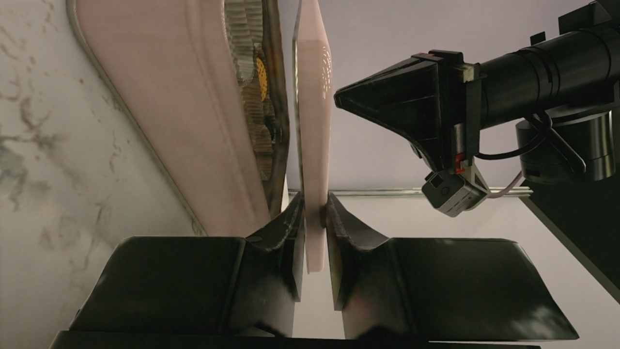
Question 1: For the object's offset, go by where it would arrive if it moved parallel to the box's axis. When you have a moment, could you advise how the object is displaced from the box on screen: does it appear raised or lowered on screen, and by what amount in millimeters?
Lowered, 25 mm
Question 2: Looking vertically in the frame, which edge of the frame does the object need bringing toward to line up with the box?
The top edge
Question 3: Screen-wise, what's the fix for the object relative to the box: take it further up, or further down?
Take it further up on the screen.
